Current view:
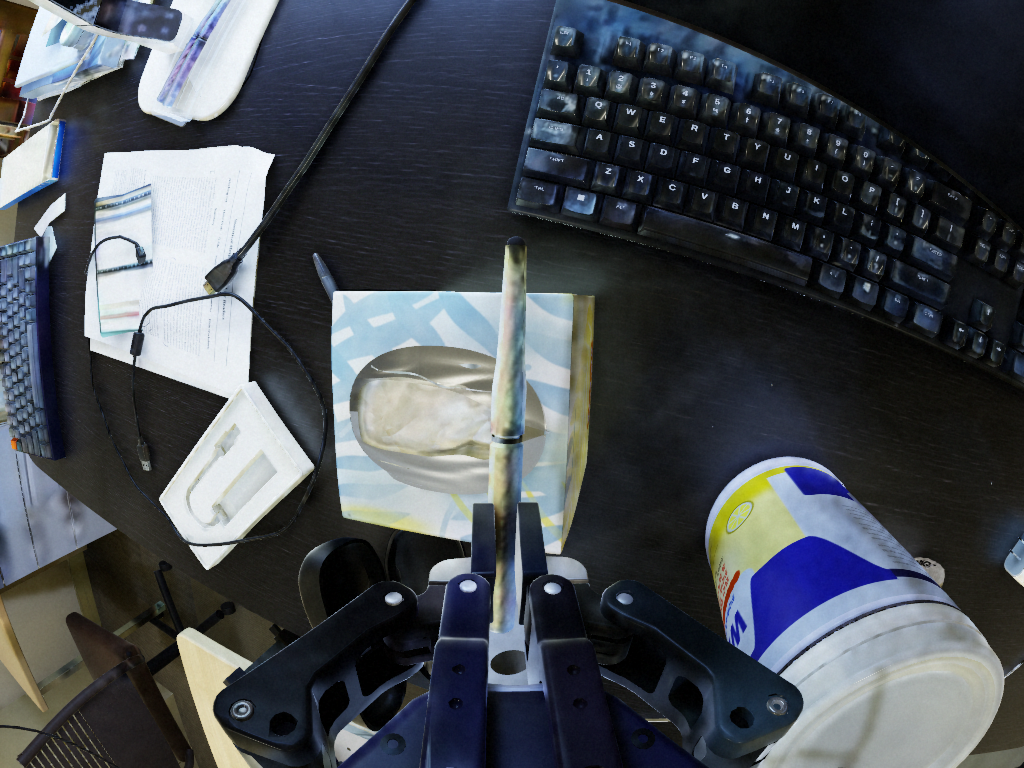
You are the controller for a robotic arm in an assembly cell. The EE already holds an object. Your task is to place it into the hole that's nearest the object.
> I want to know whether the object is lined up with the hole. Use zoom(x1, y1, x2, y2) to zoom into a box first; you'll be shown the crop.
zoom(420, 530, 590, 700)
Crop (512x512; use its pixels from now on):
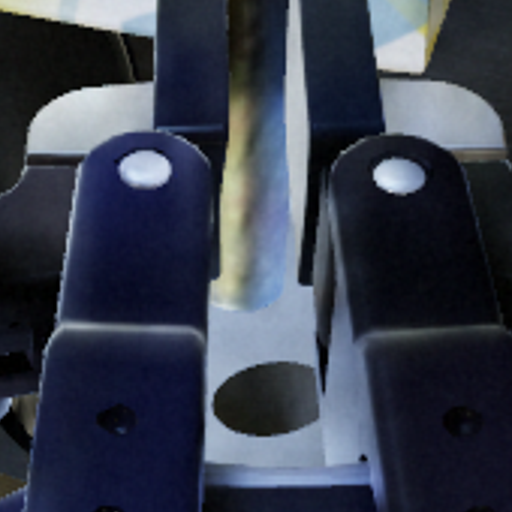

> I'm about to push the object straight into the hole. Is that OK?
Not yet. Swing the object's back end 10° to the left, pivoting on its leading end. Then slide it straight in.

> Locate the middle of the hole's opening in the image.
[272, 398]

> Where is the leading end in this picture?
[240, 291]

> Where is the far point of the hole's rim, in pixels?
[265, 362]

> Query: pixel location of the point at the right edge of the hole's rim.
[333, 387]

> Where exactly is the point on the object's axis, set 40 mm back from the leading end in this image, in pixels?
[250, 10]

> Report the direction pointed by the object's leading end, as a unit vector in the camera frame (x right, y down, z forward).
[-0.04, 0.99, 0.14]

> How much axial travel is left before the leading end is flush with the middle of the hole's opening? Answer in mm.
18.6 mm

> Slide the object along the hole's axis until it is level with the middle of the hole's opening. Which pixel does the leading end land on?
[260, 401]
